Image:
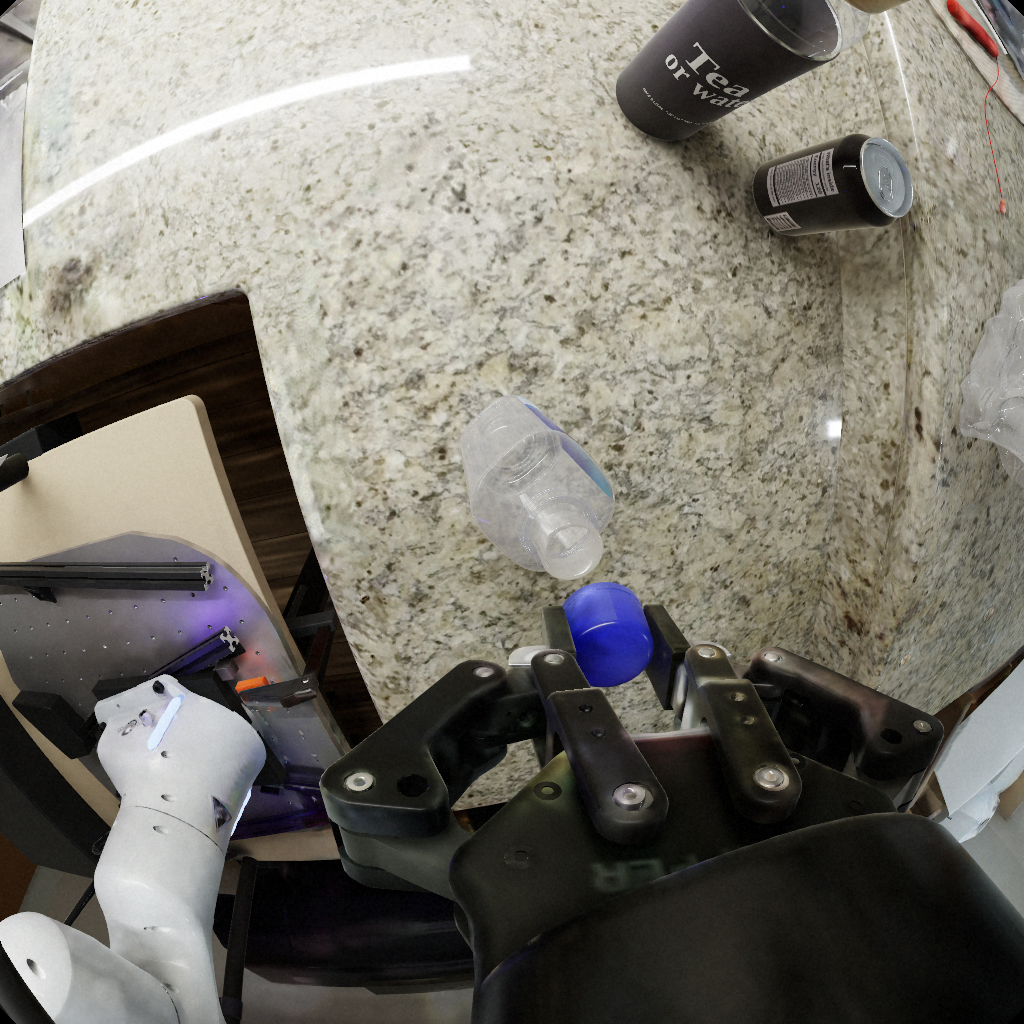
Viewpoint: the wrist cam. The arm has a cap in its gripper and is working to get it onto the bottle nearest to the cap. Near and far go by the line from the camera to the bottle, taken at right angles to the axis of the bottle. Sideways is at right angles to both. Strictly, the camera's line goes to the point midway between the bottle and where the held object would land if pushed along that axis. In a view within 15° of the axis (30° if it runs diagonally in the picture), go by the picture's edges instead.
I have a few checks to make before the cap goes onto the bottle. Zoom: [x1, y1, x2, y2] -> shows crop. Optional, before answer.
[460, 500, 650, 690]
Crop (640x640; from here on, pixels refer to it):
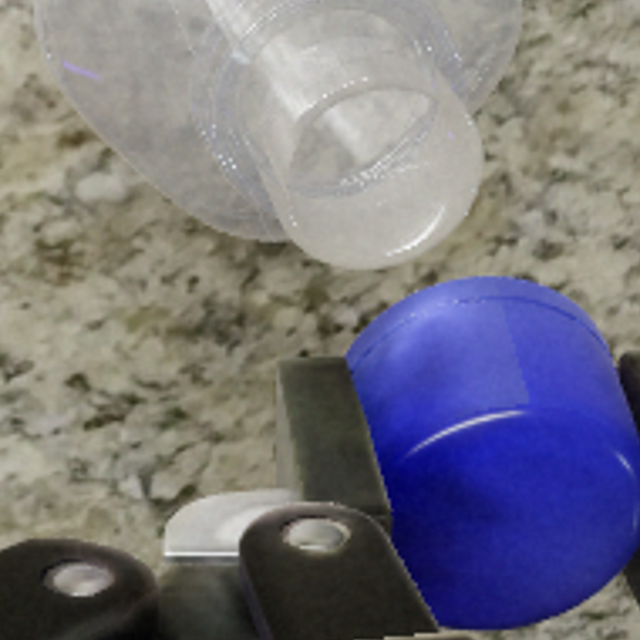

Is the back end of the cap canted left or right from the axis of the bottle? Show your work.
Leading end at (472, 395)
20 mm back along its center line: (502, 514)
If it were straight, that would be at (533, 507)
The difference has a component of 30.3 px left
At about 10.25 px/mm, that's 30.3 / 10.25 = 3.0 mm
Its back end leans asin(3.0 / 20) = 9° that way, so its leading end points right
Answer: Left

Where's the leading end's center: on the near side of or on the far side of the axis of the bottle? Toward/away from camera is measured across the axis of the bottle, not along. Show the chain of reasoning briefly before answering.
Leading end at (472, 395), bottle at (379, 175)
Gap along the axis ≈ 24.2 mm
Pushed straight on, it lands at (412, 283)
Its miss has a component of 110.1 px to the far side
Scale that way ≈ 7.12 px/mm
Offset = 110.1 / 7.12 = 15.5 mm
Answer: Far side

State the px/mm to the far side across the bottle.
7.4

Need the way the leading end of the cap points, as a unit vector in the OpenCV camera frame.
[0.00, -0.41, 0.91]
